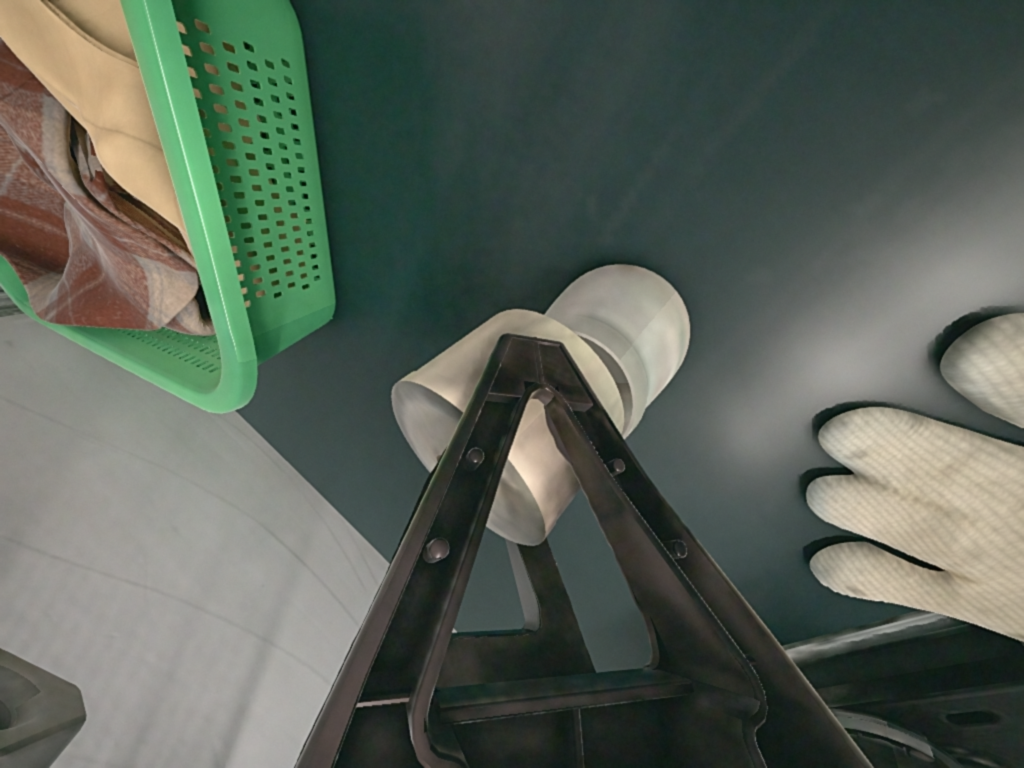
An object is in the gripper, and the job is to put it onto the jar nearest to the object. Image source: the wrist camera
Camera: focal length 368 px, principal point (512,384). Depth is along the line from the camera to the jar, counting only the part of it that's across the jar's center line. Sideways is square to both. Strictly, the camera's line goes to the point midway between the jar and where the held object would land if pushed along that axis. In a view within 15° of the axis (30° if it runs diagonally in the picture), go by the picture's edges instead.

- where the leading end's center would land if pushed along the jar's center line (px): (558,373)
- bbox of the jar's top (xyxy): [499, 328, 636, 460]

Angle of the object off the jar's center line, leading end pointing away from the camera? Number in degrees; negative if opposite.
-23
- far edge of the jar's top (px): (524,438)
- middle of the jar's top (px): (562,398)
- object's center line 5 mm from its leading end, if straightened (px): (537,394)
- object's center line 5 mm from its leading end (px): (534,397)

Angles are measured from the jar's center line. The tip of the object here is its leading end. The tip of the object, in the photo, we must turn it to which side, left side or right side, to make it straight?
left

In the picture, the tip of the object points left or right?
right

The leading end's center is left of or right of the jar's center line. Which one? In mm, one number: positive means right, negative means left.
-6

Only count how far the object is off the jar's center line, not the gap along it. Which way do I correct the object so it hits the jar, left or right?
right
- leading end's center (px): (544,387)

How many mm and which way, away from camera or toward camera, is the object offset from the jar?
6 mm toward the camera.
